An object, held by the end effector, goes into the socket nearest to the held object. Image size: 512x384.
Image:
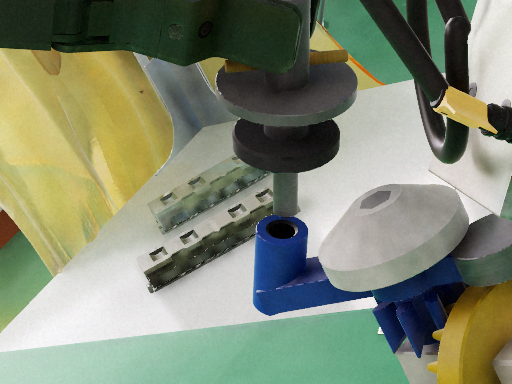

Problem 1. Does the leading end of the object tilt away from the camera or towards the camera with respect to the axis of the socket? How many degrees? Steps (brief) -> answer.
If it were straight, the object would be seen about 55° from end-on
It's seen about 57° from end-on
Its back end leans 57 - 55 = 2° away from the camera, so its leading end points towards the camera
Answer: 2° towards

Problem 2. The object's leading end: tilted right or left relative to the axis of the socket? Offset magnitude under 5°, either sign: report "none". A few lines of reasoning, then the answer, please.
Leading end at [285, 212]
50 mm back along its center line: [286, 76]
If it were straight, that would be at [288, 79]
The difference has a component of 2.5 px left
At about 3.25 px/mm, that's 2.5 / 3.25 = 0.8 mm
Its back end leans asin(0.8 / 50) = 1° that way, so its leading end points right
Answer: none

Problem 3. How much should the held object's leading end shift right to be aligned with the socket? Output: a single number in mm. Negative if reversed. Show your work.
Leading end at [285, 212], socket at [282, 229]
Gap along the axis ≈ 3.1 mm
Pushed straight in, it lands at [285, 220]
Its miss has a component of 2.5 px right
Scale that way ≈ 3.09 px/mm
Offset = 2.5 / 3.09 = 0.8 mm
Answer: -0.8

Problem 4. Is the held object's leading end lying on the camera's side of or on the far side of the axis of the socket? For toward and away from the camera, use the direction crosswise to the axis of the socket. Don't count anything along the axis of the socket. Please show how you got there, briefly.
Leading end at [285, 212], socket at [282, 229]
Gap along the axis ≈ 3.1 mm
Pushed straight in, it lands at [285, 220]
Its miss has a component of 9.5 px away from the camera
Scale that way ≈ 1.8 px/mm
Offset = 9.5 / 1.8 = 5.3 mm
Answer: far side

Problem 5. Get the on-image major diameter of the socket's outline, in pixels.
27

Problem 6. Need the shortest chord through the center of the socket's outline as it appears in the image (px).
16

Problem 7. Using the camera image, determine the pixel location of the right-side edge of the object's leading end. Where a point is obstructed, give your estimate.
[297, 212]

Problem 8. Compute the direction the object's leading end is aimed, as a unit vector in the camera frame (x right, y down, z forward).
[0.00, 0.84, 0.54]

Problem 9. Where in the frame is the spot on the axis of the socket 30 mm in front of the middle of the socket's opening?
[284, 151]

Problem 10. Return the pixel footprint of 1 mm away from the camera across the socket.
1.8
